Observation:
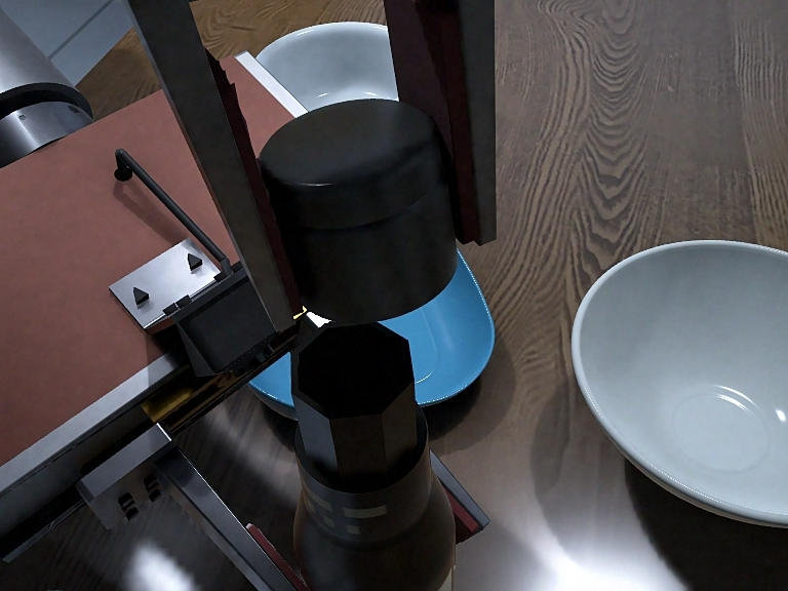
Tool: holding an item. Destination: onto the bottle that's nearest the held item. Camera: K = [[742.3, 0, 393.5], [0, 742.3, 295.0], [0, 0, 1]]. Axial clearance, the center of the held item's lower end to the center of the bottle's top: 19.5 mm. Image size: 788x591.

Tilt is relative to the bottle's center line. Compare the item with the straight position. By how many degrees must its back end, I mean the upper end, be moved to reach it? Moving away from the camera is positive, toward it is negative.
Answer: -8.1°
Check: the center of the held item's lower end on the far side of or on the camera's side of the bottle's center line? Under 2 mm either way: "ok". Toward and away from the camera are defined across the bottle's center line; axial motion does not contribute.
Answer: Far side
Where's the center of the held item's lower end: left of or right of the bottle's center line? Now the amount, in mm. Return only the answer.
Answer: Right, 6.6 mm
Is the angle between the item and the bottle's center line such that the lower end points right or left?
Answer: Right
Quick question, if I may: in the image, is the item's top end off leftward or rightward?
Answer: It is off 6.3° leftward.
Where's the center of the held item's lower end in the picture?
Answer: x=374, y=266
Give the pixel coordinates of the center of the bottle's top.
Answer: x=351, y=366
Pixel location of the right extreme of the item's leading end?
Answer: x=456, y=249
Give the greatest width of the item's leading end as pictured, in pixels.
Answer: 167 px
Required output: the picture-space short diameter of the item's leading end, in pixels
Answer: 100 px
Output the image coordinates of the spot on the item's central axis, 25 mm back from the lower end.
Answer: x=346, y=147
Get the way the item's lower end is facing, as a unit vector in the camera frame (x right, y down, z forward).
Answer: [0.17, 0.76, 0.63]
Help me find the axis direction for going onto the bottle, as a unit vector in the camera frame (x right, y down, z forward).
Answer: [0.04, 0.68, 0.73]
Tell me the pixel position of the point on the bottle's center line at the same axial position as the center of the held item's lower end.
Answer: x=341, y=299
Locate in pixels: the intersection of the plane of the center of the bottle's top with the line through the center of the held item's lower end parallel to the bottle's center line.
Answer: x=380, y=333
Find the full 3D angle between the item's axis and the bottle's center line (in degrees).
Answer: 10.3°
